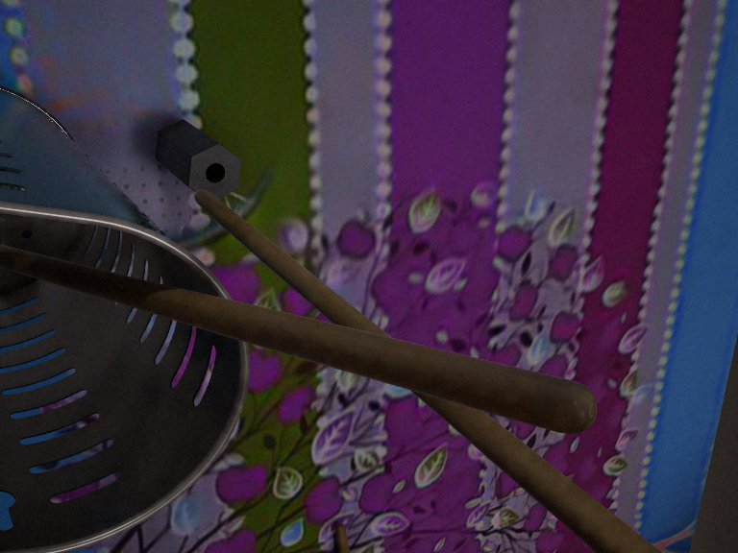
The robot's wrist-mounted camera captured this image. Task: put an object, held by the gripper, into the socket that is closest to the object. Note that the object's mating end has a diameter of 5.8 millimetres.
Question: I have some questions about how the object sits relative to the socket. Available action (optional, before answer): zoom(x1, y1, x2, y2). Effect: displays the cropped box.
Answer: zoom(110, 100, 270, 260)
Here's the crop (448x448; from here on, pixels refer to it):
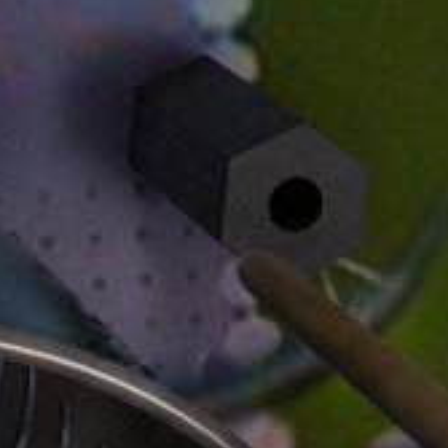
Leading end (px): (249, 264)
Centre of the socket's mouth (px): (295, 204)
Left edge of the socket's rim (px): (268, 208)
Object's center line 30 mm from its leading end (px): (377, 371)
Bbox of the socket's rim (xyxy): [268, 177, 322, 232]
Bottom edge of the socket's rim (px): (297, 232)
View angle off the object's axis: 34 degrees
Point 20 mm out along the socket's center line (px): (357, 251)
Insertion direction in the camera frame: [-0.49, -0.36, 0.80]
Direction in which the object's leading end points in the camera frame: [-0.58, -0.43, 0.70]

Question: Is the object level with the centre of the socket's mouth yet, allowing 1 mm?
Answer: No
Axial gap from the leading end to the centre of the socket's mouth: 15.0 mm
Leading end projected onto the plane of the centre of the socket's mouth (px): (207, 228)

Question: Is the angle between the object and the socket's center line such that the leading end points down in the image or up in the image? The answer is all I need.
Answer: Up

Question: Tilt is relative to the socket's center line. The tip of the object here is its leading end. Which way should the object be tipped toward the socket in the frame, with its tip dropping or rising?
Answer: dropping

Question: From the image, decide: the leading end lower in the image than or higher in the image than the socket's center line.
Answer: Lower
